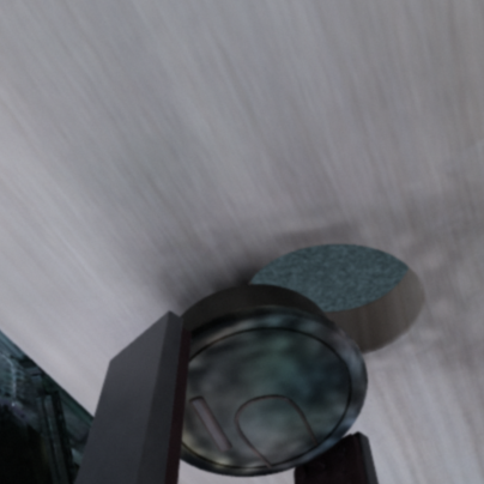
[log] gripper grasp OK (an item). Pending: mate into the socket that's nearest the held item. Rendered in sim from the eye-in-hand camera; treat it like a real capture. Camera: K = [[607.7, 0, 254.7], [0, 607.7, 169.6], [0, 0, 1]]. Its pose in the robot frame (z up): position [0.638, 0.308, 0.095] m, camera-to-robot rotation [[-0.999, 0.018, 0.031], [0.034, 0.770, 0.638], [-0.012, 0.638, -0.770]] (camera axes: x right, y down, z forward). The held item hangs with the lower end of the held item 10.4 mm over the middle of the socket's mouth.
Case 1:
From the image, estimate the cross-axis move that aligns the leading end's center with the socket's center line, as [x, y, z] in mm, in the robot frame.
[-20.5, -5.1, 0.0]
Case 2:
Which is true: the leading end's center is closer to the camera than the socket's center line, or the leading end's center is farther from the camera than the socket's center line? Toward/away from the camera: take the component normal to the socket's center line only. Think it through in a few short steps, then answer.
Leading end at (249, 356), socket at (332, 307)
Gap along the axis ≈ 10.4 mm
Pushed straight in, it lands at (250, 320)
Its miss has a component of 11.1 px farther from the camera
Scale that way ≈ 2.46 px/mm
Offset = 11.1 / 2.46 = 4.5 mm
Final answer: farther
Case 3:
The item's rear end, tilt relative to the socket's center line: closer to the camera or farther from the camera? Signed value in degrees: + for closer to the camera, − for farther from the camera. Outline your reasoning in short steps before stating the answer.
If it were straight, the item would be seen about 57° from end-on
It's seen about 42° from end-on
Its rear end leans 57 - 42 = 15° closer to the camera, so its leading end points farther from the camera
Final answer: 15
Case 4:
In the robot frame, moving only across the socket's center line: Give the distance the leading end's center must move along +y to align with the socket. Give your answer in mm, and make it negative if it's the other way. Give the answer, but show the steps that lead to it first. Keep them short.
Move right ≈ 20.6 mm, along [-1.00, -0.03, 0.00]
Move farther from the camera ≈ -4.5 mm, along [-0.03, 1.00, 0.00]
y: 20.6 × -0.03 + -4.5 × 1.0 = -5.1 mm
Final answer: -5.1
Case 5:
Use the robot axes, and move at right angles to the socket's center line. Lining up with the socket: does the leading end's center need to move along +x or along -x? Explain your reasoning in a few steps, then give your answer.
Move right ≈ 20.6 mm, along [-1.00, -0.03, 0.00]
Move farther from the camera ≈ -4.5 mm, along [-0.03, 1.00, 0.00]
x: 20.6 × -1.0 + -4.5 × -0.03 = -20.5 mm
Final answer: -x
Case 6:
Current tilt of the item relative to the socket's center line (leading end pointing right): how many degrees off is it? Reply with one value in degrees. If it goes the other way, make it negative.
-9
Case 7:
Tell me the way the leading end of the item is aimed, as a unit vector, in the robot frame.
[0.15, 0.25, -0.96]
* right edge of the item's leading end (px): (335, 344)
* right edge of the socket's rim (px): (423, 304)
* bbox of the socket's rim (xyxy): [243, 245, 423, 358]
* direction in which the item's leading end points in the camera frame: [-0.13, -0.41, 0.90]
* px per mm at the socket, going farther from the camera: 2.5
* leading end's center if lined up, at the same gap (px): (335, 343)
